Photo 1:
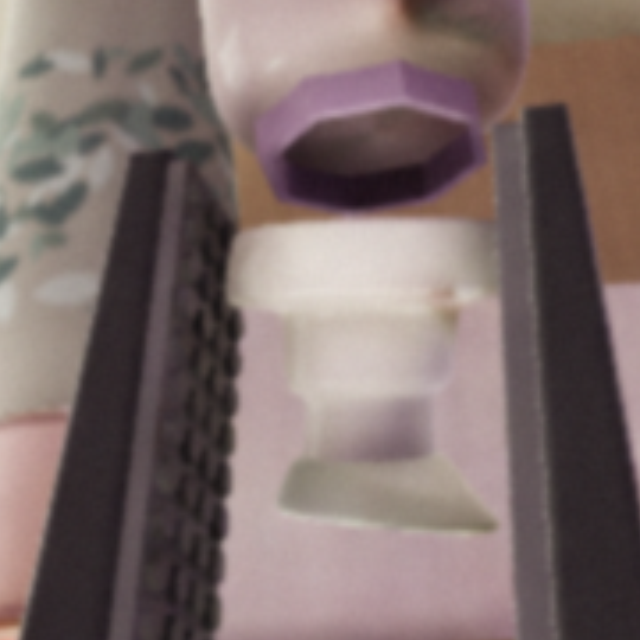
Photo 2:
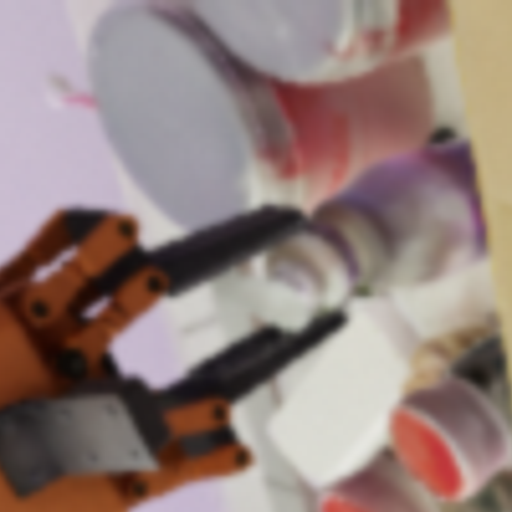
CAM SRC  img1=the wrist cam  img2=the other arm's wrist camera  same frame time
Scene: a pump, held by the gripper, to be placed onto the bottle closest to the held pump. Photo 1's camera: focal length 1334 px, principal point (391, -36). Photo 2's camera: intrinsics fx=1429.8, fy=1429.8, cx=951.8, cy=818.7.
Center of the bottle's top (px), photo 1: (376, 162)
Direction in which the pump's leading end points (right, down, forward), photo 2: [0.11, -0.72, 0.68]
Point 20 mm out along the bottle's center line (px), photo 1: (397, 334)
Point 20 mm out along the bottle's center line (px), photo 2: (286, 276)
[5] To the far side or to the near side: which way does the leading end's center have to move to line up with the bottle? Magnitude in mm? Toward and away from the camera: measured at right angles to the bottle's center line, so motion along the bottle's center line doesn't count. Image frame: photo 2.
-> 0.4 mm to the near side
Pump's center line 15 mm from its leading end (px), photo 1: (381, 374)
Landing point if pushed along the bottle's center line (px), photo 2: (325, 262)
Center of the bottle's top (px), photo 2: (324, 260)
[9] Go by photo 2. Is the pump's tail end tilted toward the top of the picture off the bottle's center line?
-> No
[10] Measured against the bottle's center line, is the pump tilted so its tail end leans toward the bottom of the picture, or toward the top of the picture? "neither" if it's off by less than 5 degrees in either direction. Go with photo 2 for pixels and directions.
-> Down
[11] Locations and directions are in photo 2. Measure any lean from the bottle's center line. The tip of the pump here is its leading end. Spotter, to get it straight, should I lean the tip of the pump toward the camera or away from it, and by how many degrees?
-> Toward the camera, 15°
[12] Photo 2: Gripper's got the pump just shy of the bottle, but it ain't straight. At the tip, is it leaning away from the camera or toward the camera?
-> Away
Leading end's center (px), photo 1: (377, 228)
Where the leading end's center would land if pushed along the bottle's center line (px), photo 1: (370, 163)
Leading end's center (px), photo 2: (310, 268)
